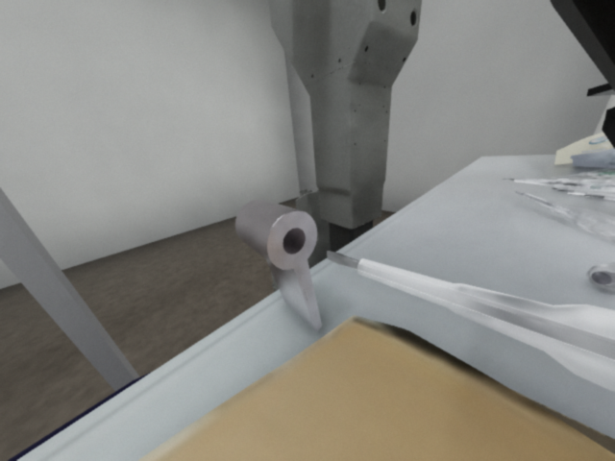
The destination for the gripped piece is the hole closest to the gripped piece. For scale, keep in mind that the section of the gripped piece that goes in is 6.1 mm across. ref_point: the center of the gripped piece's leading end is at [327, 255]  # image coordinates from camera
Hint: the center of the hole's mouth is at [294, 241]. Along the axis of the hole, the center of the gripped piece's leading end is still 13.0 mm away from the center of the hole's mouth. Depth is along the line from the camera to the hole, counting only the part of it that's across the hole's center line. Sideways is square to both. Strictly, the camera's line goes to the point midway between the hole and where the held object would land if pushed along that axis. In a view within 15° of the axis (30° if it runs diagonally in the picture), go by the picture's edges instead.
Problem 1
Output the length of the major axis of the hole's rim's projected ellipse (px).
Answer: 28 px
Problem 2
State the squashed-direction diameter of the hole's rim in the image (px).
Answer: 21 px
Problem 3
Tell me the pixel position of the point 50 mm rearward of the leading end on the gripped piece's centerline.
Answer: [490, 308]
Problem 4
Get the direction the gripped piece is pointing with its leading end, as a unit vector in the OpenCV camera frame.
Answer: [-0.65, -0.14, 0.75]
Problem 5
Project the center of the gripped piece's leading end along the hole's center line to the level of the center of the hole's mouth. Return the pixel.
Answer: [308, 245]
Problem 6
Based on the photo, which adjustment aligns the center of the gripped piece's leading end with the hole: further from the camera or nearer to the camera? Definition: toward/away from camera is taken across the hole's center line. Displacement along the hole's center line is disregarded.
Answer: nearer
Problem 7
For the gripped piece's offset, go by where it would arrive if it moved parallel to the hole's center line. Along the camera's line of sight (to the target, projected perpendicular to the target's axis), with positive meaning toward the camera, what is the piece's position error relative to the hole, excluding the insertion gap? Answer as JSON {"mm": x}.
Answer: {"mm": -8.7}
